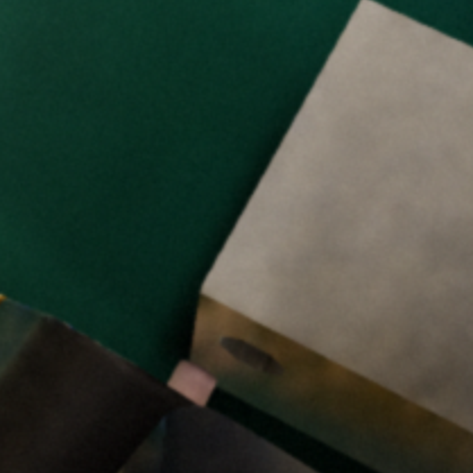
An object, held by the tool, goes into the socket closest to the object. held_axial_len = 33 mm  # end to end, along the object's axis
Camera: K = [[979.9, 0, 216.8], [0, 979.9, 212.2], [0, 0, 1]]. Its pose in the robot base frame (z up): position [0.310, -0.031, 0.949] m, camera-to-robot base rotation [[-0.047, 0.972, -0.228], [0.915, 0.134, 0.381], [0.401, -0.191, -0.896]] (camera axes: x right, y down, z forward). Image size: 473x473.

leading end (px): (199,369)
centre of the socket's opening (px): (251,356)
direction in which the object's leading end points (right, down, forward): [0.48, -0.82, 0.31]
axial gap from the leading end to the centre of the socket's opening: 2 mm
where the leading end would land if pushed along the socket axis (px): (205,358)
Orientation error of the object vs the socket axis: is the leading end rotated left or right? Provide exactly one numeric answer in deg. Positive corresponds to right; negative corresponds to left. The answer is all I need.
1
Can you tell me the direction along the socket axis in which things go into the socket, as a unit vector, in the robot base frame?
[-0.89, 0.45, 0.00]
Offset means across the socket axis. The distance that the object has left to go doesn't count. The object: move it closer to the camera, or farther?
Closer
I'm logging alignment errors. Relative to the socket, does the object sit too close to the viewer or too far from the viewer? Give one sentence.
It sits too far from the viewer.
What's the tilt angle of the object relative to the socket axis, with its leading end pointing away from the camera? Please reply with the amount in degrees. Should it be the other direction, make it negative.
-4
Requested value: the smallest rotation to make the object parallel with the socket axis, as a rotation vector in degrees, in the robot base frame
[-2, -4, -1]
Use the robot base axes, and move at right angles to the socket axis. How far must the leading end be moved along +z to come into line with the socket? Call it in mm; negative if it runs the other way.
12
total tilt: 4°
